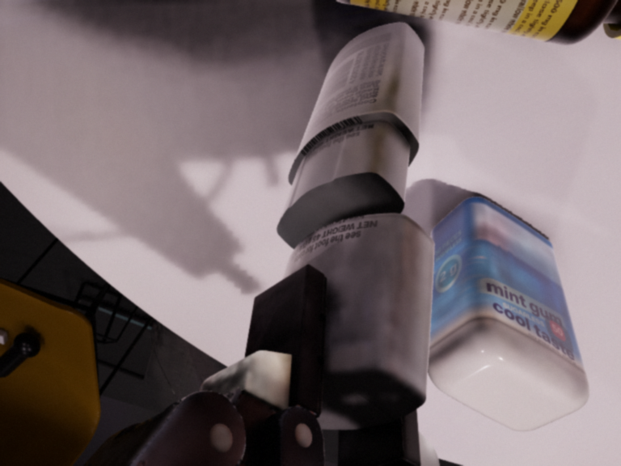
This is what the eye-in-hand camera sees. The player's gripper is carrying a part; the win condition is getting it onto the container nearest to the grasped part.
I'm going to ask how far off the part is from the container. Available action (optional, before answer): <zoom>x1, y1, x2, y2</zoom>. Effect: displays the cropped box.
<zoom>210, 80, 560, 430</zoom>
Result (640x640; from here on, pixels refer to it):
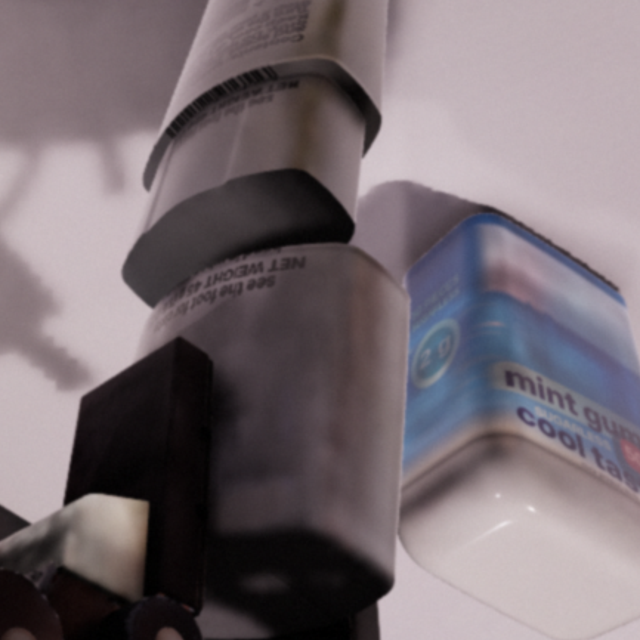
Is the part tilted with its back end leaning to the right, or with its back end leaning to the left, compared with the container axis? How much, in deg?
1° right
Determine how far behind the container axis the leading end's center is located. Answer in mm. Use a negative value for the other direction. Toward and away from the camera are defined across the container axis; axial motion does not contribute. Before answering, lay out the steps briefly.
Leading end at (267, 320), container at (232, 255)
Gap along the axis ≈ 5.4 mm
Pushed straight on, it lands at (271, 297)
Its miss has a component of 34.0 px away from the viewer
Scale that way ≈ 4.45 px/mm
Offset = 34.0 / 4.45 = 7.6 mm
So: 7.6
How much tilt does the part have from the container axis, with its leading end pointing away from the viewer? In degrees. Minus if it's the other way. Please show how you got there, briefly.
If it were straight, the part would be seen about 46° from end-on
It's seen about 52° from end-on
Its back end leans 52 - 46 = 6° away from the viewer, so its leading end points toward the viewer
So: -6
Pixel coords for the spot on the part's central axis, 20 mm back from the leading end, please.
(250, 426)
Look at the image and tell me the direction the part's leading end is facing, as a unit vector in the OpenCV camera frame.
[0.18, -0.76, 0.63]
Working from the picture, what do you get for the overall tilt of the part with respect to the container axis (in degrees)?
7
